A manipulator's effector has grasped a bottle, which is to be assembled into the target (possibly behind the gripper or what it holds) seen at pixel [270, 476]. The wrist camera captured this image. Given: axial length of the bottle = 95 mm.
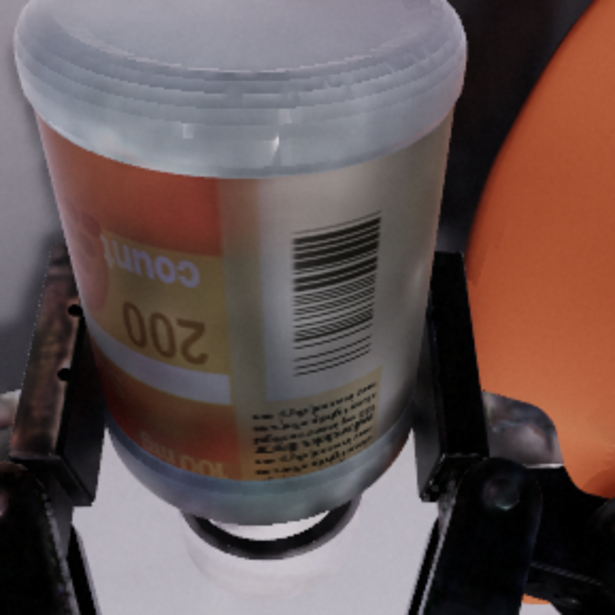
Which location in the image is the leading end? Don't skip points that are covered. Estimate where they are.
[268, 474]

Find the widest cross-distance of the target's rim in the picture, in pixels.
173

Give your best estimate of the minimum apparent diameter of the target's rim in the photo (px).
140

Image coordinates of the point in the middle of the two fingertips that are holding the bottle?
[263, 264]

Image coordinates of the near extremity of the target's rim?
[273, 553]

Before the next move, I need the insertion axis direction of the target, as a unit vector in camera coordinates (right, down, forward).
[-0.06, 0.74, 0.67]

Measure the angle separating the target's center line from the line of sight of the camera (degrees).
37

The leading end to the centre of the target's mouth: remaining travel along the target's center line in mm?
3.6 mm

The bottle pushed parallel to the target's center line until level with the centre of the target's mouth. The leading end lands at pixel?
[268, 485]

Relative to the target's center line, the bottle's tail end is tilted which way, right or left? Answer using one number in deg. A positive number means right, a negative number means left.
-1

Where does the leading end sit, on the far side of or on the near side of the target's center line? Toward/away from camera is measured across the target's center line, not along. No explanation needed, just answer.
near side

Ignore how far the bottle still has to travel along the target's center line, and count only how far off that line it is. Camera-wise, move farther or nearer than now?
Farther

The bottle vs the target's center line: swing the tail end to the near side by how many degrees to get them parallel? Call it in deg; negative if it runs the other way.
1

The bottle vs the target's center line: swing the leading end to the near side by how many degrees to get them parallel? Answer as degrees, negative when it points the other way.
-1
